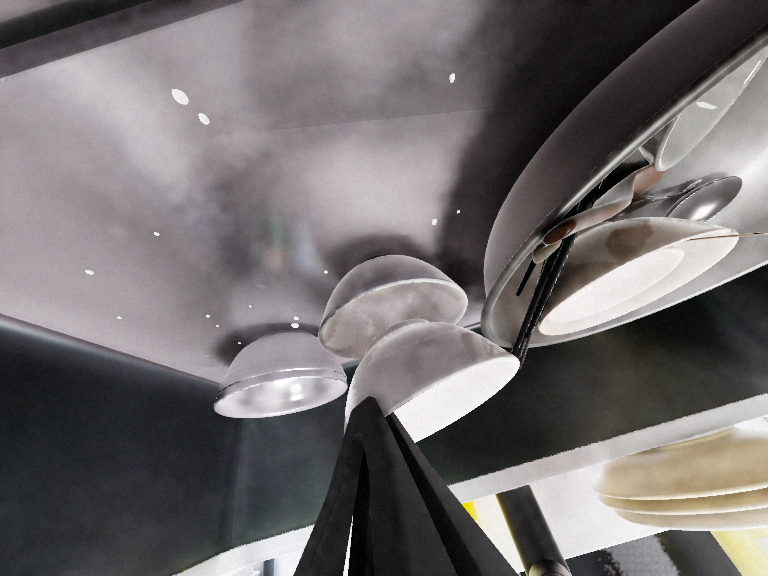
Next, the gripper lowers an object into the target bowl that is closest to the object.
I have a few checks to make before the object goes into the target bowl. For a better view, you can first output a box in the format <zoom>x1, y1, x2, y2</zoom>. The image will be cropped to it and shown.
<zoom>250, 180, 520, 450</zoom>
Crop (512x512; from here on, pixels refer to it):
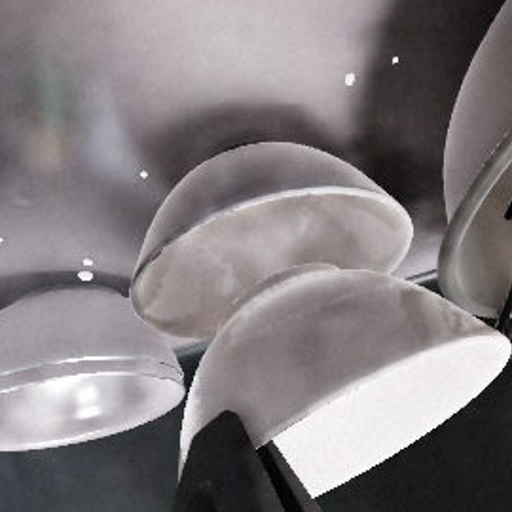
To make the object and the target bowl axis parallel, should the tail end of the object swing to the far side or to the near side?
far side
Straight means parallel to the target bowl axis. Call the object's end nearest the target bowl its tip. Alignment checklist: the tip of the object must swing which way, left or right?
right
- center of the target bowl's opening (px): x=276, y=280
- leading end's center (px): x=281, y=307
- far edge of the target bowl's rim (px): x=289, y=326
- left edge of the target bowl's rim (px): x=145, y=318
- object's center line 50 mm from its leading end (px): x=348, y=434
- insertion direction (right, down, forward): [-0.23, -0.79, 0.57]
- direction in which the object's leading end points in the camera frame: [-0.39, -0.67, 0.63]
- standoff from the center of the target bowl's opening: 11.8 mm
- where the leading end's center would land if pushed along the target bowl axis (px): x=274, y=280
